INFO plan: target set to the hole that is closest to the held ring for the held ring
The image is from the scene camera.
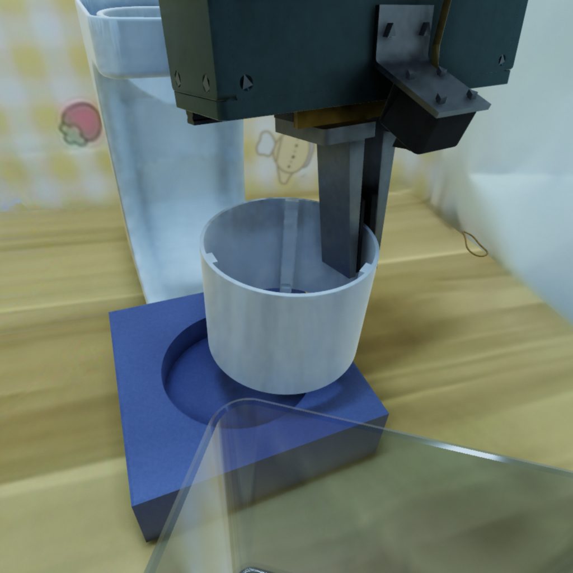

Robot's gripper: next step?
Move the held ring 24.5 mm to the left and 7.9 mm toward the viewer. Then push it straight in.

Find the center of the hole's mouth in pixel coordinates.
(238, 361)

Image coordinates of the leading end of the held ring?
(283, 332)

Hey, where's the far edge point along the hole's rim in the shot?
(242, 311)

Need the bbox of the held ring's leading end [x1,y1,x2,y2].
[208, 286, 356, 394]

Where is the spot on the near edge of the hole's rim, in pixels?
(234, 428)

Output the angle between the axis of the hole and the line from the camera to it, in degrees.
41°

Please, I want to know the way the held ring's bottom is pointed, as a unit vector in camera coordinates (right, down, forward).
[-0.06, 0.77, 0.63]

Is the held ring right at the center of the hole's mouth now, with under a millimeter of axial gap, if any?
no

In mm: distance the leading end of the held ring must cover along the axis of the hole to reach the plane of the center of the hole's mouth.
15.3 mm

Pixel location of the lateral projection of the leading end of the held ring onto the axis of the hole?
(238, 342)

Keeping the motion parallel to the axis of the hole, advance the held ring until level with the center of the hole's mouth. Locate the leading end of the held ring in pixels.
(281, 351)
